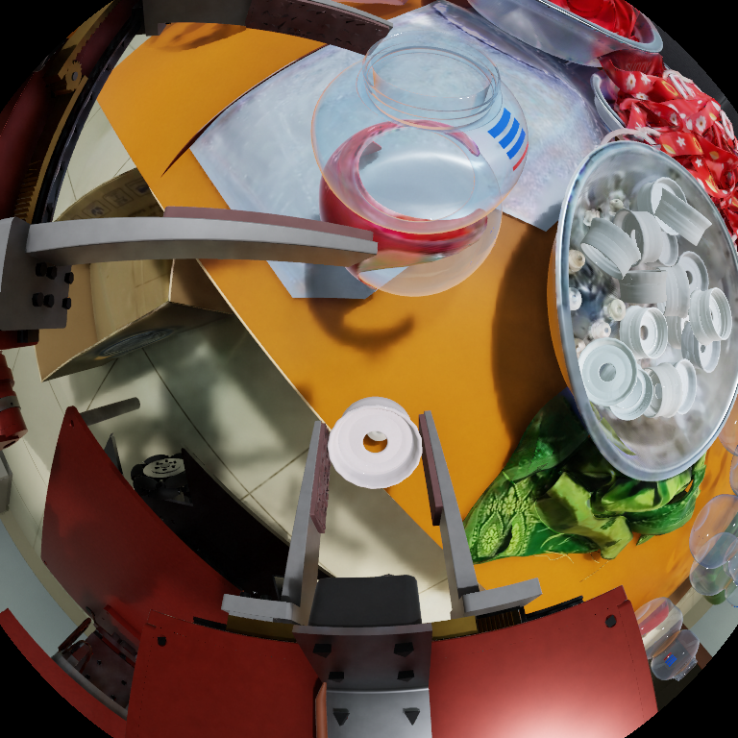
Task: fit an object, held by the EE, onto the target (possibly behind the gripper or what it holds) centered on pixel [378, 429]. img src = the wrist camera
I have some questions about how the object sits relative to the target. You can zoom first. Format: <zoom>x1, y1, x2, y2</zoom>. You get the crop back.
<zoom>320, 370, 430, 480</zoom>
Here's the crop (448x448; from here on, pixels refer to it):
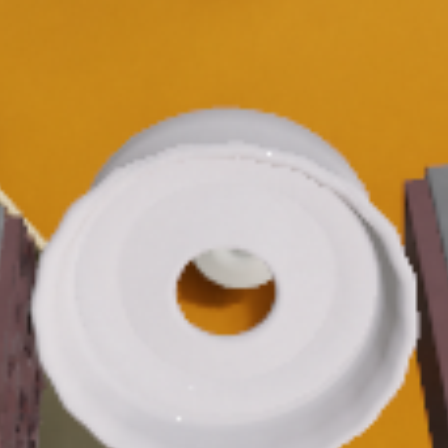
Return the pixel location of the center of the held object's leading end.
(226, 249)
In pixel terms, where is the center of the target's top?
(239, 241)
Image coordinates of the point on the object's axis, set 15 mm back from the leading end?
(225, 296)
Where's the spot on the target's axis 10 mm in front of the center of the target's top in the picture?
(238, 260)
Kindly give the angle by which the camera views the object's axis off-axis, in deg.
23.8
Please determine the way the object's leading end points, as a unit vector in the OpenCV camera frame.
[0.03, -0.21, 0.98]
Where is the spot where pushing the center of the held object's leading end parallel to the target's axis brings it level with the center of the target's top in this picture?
(232, 198)
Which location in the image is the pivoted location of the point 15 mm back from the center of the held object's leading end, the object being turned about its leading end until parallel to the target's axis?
(222, 285)
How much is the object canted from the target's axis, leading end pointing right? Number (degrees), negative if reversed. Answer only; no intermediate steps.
-1.6
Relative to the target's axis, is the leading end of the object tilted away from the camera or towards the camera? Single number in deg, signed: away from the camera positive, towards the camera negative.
-5.7
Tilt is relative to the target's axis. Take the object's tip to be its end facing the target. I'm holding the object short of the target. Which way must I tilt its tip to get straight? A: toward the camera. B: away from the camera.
B
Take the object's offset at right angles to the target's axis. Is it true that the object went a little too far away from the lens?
No
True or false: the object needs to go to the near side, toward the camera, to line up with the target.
False
